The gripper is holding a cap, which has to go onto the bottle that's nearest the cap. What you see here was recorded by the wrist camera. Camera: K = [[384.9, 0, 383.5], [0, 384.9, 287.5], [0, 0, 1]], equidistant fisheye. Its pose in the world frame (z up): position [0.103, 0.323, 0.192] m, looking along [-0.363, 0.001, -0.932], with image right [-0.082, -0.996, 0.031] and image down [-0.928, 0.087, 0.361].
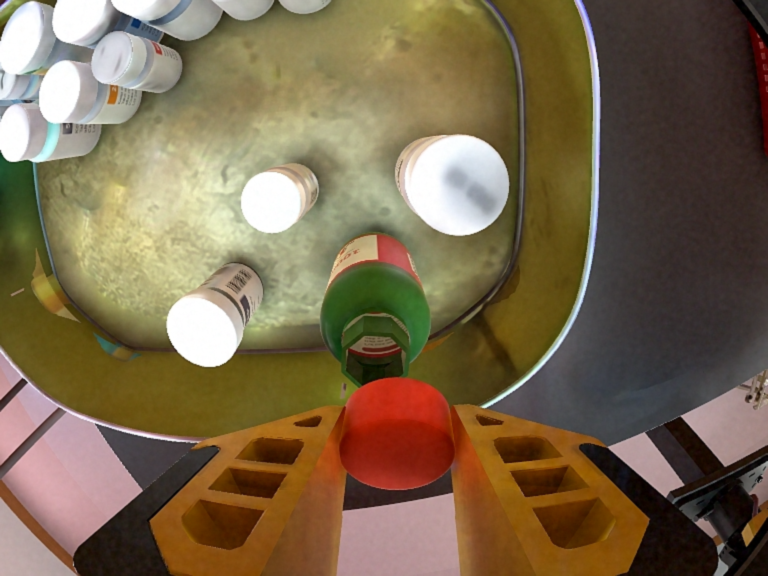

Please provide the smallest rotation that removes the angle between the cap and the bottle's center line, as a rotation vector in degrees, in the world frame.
[4, 5, 0]
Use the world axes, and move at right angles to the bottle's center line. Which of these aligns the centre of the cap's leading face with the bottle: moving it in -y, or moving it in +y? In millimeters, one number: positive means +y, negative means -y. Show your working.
Move right ≈ -5.2 mm, along [-0.03, -1.00, 0.00]
Move away from the camera ≈ -3.2 mm, along [-1.00, 0.03, 0.00]
y: -5.2 × -1.0 + -3.2 × 0.03 = 5.1 mm
So: +5.1
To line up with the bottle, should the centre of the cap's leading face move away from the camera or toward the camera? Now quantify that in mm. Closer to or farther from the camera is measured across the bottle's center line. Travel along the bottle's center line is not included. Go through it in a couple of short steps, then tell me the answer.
Leading end at (396, 416), bottle at (375, 362)
Gap along the axis ≈ 21.8 mm
Pushed straight on, it lands at (392, 370)
Its miss has a component of 8.8 px away from the camera
Scale that way ≈ 2.74 px/mm
Offset = 8.8 / 2.74 = 3.2 mm
So: toward, 3.2 mm
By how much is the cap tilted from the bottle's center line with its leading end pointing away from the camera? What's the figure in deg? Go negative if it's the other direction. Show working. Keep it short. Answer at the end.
Leading end at (396, 416)
10 mm back along its center line: (396, 445)
If it were straight, that would be at (399, 442)
The difference has a component of 2.5 px away from the camera
At about 2.91 px/mm, that's 2.5 / 2.91 = 0.9 mm
Its tail end leans asin(0.9 / 10) = 5° that way, so its leading end points toward the camera
So: -5
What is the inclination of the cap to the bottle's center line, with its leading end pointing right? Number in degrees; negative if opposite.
+4
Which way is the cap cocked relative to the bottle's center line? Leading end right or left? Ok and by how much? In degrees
right, 4°
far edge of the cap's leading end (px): (398, 449)
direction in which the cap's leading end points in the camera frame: [0.03, -0.44, 0.90]
